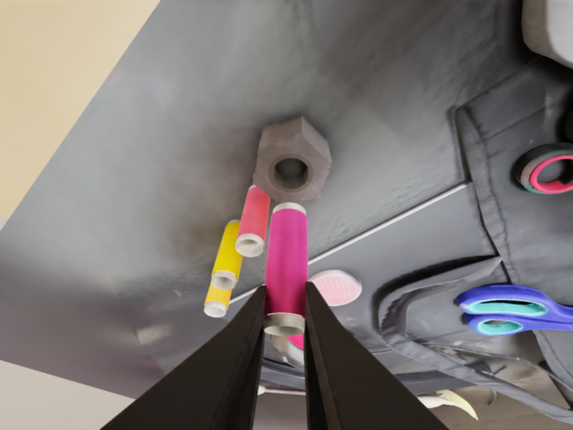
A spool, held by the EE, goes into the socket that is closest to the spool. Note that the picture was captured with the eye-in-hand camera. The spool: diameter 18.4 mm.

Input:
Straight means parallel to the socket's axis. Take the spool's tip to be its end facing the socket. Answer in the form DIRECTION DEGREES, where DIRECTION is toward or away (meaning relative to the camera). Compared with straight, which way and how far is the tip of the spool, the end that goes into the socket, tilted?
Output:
toward 13
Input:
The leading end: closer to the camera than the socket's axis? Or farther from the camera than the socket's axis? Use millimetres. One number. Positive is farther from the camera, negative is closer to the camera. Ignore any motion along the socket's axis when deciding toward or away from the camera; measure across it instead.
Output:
4.4
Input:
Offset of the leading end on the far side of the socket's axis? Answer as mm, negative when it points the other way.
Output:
4.4
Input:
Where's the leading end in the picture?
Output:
(289, 212)
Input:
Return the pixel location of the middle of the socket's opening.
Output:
(290, 174)
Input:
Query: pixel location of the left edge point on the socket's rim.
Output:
(272, 173)
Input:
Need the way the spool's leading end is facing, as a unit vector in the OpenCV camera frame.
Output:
[0.04, -0.80, 0.60]
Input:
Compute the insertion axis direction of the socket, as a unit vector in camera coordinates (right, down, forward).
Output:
[0.03, -0.64, 0.76]
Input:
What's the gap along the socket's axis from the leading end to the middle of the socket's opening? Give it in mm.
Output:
29.7 mm
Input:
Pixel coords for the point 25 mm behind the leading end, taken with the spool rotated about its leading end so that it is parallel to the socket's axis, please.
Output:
(288, 248)
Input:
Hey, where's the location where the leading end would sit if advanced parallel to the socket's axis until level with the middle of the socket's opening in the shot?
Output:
(290, 180)
